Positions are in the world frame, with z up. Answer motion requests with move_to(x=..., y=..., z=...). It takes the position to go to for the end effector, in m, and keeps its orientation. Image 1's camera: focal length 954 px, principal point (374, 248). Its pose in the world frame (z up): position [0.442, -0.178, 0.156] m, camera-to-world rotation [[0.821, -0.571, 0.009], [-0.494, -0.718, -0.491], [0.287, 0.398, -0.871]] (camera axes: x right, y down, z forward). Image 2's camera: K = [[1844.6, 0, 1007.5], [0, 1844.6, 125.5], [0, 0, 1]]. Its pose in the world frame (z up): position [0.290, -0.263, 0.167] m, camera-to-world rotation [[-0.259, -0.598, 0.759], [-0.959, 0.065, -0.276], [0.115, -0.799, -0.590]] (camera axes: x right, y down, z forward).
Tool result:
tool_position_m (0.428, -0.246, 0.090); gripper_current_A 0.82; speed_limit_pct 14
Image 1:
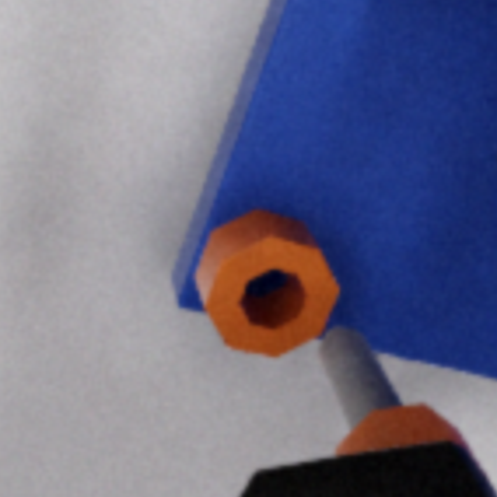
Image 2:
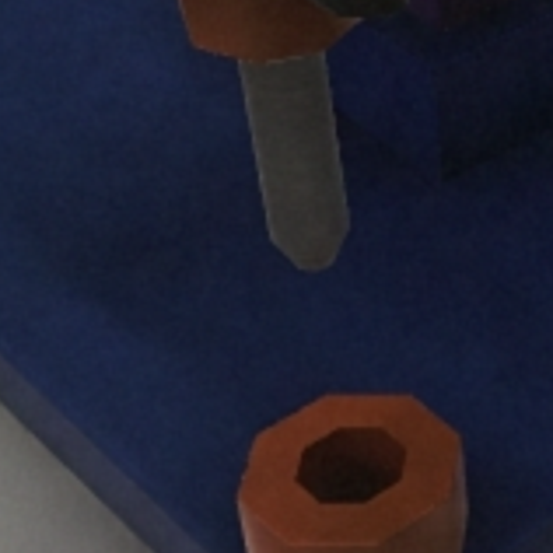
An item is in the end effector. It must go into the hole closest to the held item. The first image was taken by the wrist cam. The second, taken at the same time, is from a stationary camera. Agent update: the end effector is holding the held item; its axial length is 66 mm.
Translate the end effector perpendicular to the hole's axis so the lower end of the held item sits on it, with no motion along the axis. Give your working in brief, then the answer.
Now at (0.428, -0.246, 0.090)
Move by (-0.006, -0.001, 0.000)
x: 0.428 - 0.006 = 0.422
y: -0.246 - 0.001 = -0.247
z: 0.090 + 0.000 = 0.090
=> move_to(x=0.422, y=-0.247, z=0.090)

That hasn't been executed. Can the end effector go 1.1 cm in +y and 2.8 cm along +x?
move_to(x=0.456, y=-0.235, z=0.090)

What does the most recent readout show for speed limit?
14%
